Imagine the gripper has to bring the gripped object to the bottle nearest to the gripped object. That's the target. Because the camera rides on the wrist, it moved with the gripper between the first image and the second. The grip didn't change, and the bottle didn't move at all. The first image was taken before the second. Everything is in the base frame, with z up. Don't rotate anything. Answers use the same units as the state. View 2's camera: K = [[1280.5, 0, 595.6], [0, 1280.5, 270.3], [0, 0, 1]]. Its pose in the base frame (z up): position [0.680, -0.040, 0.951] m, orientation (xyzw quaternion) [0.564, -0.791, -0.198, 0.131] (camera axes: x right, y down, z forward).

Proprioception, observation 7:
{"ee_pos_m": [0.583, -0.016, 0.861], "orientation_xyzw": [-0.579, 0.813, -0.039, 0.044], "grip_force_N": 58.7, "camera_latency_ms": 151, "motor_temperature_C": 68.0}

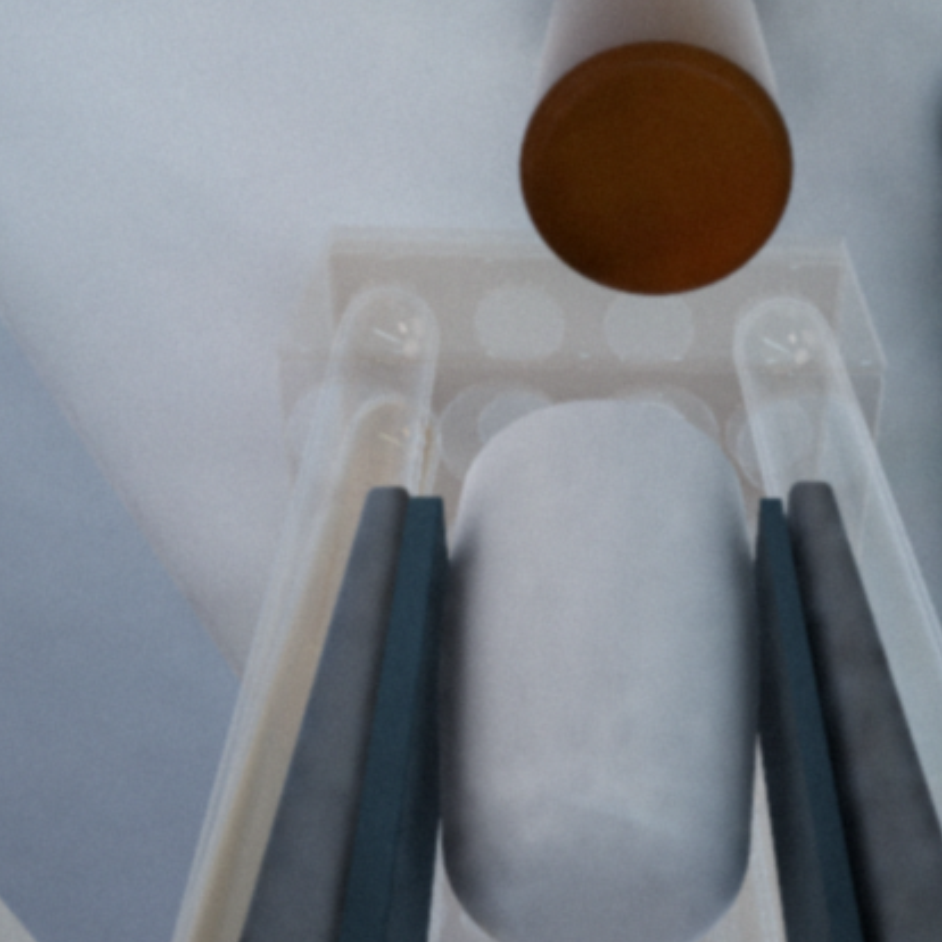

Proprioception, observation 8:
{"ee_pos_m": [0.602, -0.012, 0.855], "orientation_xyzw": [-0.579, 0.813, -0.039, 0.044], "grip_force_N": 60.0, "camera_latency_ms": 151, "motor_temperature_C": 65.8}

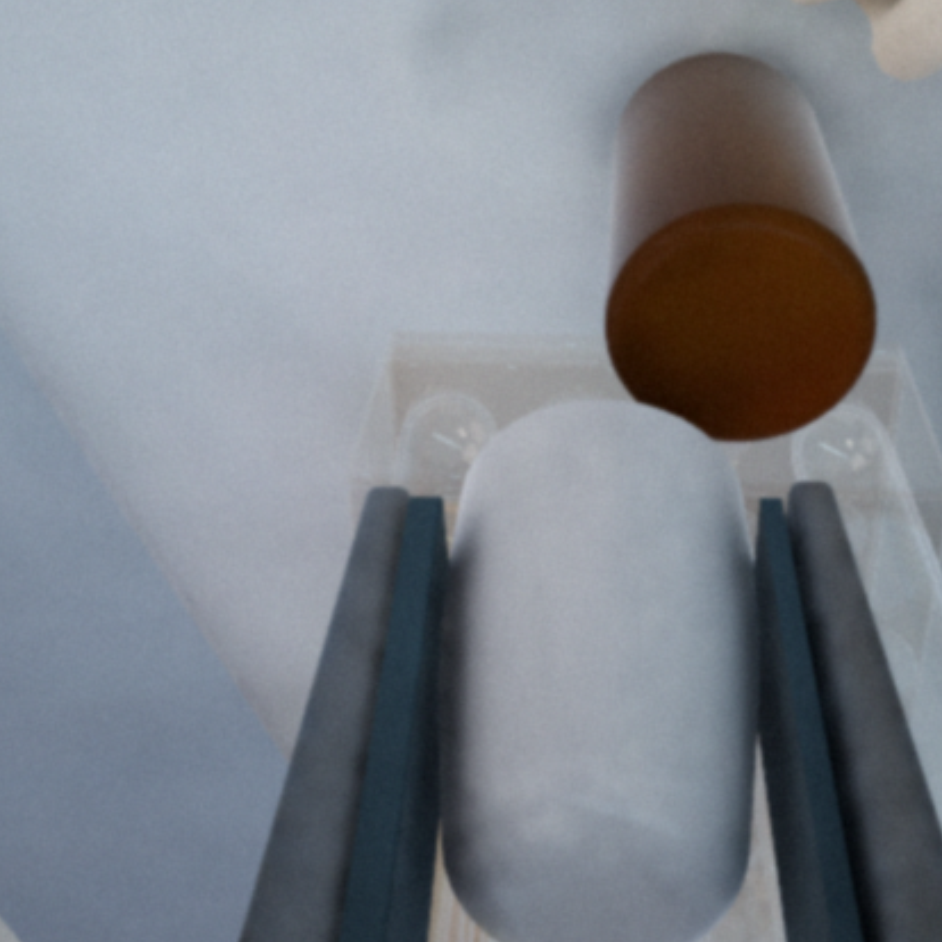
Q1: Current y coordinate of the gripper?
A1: -0.012 m
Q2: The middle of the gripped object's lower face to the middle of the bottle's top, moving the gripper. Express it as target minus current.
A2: [0.003, -0.018, -0.020]
